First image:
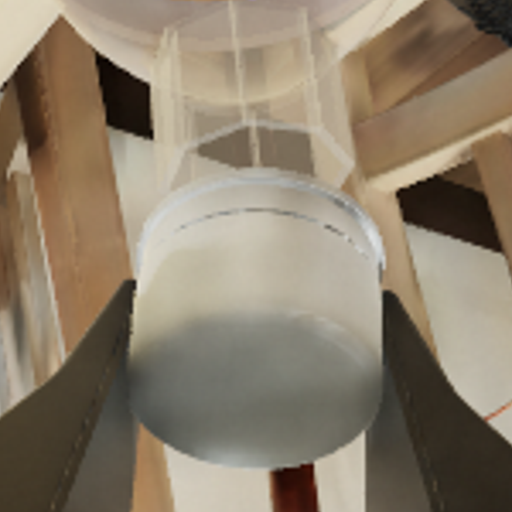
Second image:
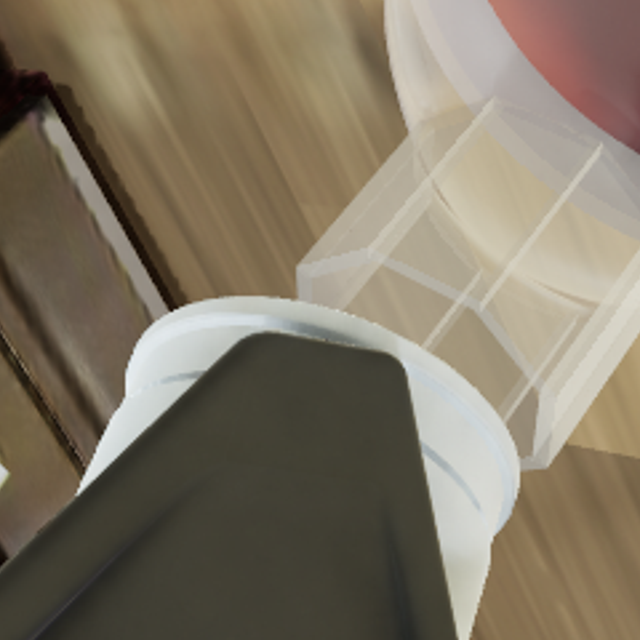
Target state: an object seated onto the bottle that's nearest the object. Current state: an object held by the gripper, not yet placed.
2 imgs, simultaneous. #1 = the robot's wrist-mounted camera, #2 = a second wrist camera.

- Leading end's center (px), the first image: [260, 258]
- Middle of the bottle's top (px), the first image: [256, 178]
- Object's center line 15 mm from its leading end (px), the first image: [256, 346]
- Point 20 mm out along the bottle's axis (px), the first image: [271, 313]
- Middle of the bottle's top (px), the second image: [418, 366]
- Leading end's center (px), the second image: [322, 426]
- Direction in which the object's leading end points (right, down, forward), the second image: [0.32, -0.73, 0.61]
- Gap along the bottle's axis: 10 mm
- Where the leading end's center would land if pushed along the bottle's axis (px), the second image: [392, 339]
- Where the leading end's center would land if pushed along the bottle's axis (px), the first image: [252, 191]
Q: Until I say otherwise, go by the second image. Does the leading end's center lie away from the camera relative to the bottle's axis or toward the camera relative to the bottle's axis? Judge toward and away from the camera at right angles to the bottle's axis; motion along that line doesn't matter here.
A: Toward
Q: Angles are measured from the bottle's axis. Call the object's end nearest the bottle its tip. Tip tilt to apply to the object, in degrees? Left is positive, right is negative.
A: -15.4°
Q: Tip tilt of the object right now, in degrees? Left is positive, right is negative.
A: +15.4°
